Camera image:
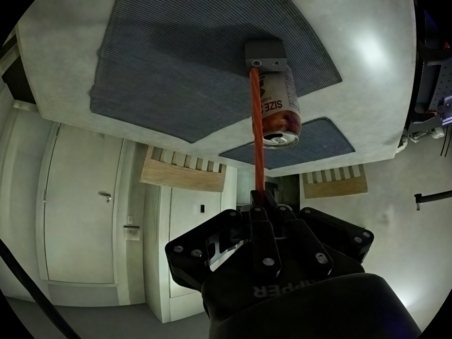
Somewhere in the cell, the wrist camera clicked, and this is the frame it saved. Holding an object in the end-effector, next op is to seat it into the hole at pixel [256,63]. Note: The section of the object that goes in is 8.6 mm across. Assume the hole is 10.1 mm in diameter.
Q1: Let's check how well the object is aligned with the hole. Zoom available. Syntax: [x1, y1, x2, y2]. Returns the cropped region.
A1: [210, 10, 310, 110]
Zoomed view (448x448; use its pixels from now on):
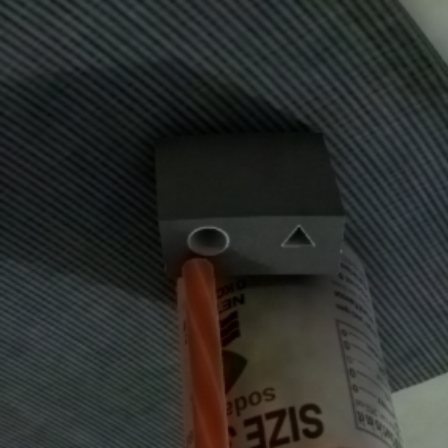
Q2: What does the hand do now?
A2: Tilt the object's rear end 5 degrees towards the camera, pivoting on its leading end. Move the object 3.5 mm right and 8.3 mm towards the camera. Then slide it straight in.
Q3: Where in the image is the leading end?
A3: [197, 267]
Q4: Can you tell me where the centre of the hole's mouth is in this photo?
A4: [208, 241]
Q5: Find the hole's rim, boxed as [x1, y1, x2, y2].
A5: [189, 228, 227, 254]
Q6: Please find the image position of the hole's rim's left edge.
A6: [189, 242]
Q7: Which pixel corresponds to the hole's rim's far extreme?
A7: [209, 254]
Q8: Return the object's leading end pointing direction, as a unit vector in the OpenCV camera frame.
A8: [0.01, -0.99, 0.15]
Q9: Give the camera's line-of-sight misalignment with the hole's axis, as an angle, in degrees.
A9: 43
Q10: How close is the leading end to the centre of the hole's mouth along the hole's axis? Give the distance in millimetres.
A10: 2.0 mm
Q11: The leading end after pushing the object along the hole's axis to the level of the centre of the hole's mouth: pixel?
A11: [197, 262]
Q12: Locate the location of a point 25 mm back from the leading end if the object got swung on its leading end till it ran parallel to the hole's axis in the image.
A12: [202, 332]
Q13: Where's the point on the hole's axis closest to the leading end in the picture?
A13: [208, 246]
